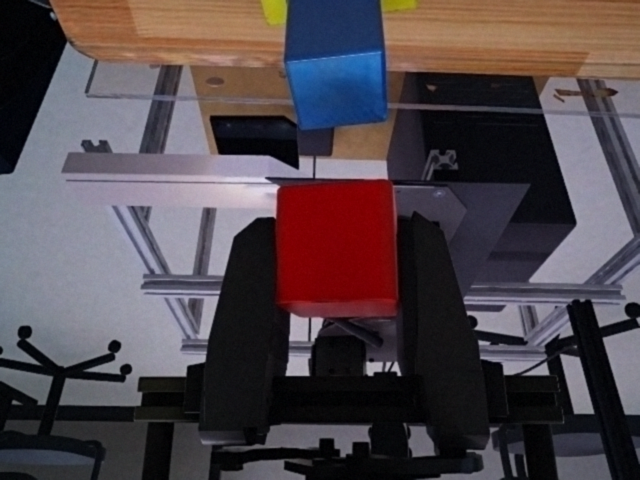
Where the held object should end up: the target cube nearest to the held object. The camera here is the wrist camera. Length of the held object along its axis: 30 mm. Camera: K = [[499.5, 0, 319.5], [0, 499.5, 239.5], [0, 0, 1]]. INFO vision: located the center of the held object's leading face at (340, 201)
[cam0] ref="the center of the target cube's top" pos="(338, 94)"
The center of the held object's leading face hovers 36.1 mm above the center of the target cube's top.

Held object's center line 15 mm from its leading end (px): (341, 254)
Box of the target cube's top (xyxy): [281, 49, 388, 132]
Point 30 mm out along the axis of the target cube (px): (339, 172)
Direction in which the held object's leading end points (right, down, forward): [0.00, -0.96, 0.27]
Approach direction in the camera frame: [0.01, -0.86, 0.51]
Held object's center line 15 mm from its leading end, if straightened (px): (341, 248)
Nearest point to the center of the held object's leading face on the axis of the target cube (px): (340, 190)
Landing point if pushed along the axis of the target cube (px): (339, 106)
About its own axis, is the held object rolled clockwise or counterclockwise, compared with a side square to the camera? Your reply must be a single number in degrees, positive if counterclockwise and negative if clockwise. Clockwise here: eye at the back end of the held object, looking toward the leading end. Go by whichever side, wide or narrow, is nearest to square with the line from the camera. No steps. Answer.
8
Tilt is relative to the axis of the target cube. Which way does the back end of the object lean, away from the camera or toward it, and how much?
Away from the camera, 15 degrees.
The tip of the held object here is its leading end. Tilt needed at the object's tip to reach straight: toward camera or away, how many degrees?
Away, 15°
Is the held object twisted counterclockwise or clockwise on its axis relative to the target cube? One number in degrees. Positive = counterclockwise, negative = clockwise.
3
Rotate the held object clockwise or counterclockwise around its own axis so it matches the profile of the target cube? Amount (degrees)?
3° clockwise
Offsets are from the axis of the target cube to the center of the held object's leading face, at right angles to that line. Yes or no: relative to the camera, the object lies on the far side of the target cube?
Yes
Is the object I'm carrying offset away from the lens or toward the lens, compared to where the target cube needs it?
It's offset away from the lens.
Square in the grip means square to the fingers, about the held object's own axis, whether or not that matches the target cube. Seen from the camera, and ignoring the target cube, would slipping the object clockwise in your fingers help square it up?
Yes
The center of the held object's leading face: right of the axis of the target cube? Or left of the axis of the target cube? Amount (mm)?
0 mm
